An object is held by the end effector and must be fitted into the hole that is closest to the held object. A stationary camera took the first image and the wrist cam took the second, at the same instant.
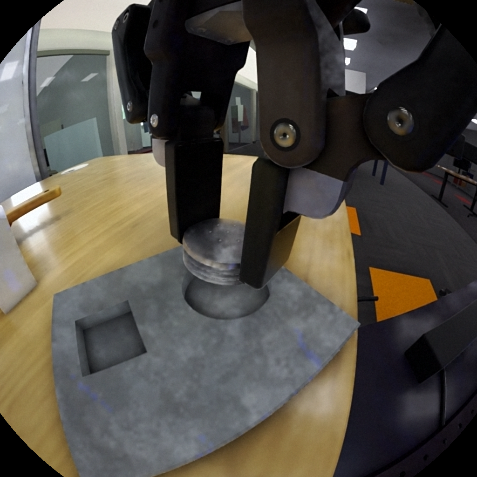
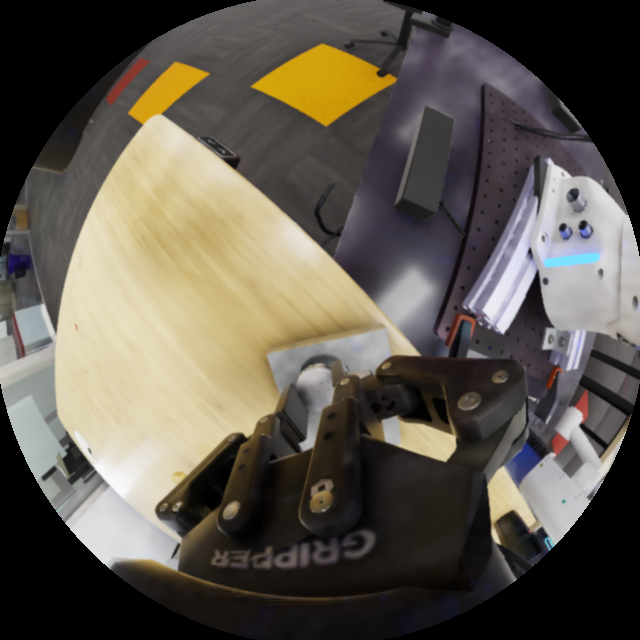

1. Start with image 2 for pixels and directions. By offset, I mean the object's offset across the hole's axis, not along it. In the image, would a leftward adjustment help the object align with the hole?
No
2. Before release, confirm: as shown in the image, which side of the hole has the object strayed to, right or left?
Left
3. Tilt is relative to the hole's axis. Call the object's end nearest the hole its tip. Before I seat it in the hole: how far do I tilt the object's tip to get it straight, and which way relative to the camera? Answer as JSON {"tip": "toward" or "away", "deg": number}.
{"tip": "toward", "deg": 8.3}
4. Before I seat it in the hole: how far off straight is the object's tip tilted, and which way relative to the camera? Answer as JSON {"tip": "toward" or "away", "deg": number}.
{"tip": "away", "deg": 8.3}
